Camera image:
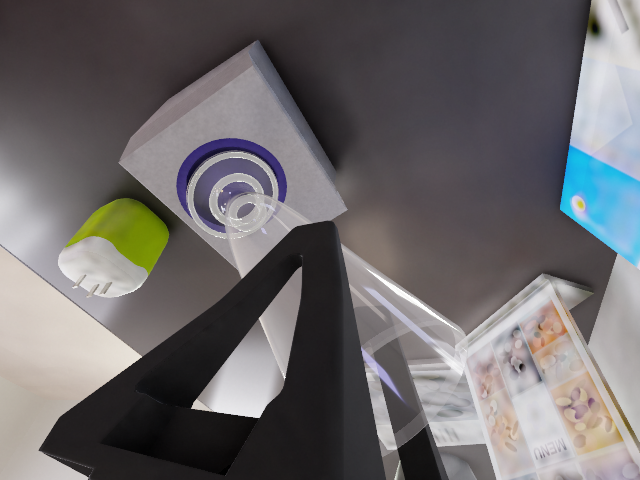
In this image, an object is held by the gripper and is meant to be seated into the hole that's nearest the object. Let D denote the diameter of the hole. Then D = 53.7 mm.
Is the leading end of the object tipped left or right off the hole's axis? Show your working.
Leading end at (234, 196)
50 mm back along its center line: (263, 233)
If it were straight, that would be at (238, 249)
The difference has a component of 26.1 px right
At about 2.17 px/mm, that's 26.1 / 2.17 = 12.0 mm
Its tail end leans asin(12.0 / 50) = 14° that way, so its leading end points left
=> left

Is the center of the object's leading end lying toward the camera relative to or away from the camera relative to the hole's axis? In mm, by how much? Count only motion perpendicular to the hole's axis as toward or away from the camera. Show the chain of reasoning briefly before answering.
Leading end at (234, 196), hole at (233, 190)
Gap along the axis ≈ 8.1 mm
Pushed straight in, it lands at (233, 189)
Its miss has a component of 0.4 px toward the camera
Scale that way ≈ 1.49 px/mm
Offset = 0.4 / 1.49 = 0.3 mm
=> toward, 0.3 mm

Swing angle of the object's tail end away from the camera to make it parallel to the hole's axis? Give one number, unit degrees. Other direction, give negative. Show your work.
Leading end at (234, 196)
50 mm back along its center line: (263, 233)
If it were straight, that would be at (238, 249)
The difference has a component of 12.0 px toward the camera
At about 1.71 px/mm, that's 12.0 / 1.71 = 7.0 mm
Its tail end leans asin(7.0 / 50) = 8° that way, so its leading end points away from the camera
=> +8

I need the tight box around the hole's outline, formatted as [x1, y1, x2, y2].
[185, 146, 278, 227]

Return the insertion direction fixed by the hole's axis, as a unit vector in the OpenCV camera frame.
[-0.23, -0.59, 0.77]

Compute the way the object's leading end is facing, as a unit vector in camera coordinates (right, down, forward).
[-0.46, -0.44, 0.77]

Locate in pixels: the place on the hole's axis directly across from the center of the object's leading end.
(234, 196)

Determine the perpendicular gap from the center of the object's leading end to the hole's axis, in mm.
0.3 mm
